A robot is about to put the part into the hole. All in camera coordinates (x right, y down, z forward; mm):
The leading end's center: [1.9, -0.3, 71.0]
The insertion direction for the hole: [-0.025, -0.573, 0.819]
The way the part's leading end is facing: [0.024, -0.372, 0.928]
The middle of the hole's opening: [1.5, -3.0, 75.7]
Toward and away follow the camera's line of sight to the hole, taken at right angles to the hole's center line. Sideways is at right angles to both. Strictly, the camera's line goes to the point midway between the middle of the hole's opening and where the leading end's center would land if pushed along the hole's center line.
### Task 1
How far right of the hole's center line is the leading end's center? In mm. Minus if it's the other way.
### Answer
0

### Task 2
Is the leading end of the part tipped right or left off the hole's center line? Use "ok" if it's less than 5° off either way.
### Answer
ok

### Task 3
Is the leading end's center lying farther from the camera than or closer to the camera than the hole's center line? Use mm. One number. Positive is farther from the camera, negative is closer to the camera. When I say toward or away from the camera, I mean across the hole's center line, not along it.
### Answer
-1

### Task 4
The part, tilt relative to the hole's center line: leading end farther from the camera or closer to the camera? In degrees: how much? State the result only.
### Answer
13° farther
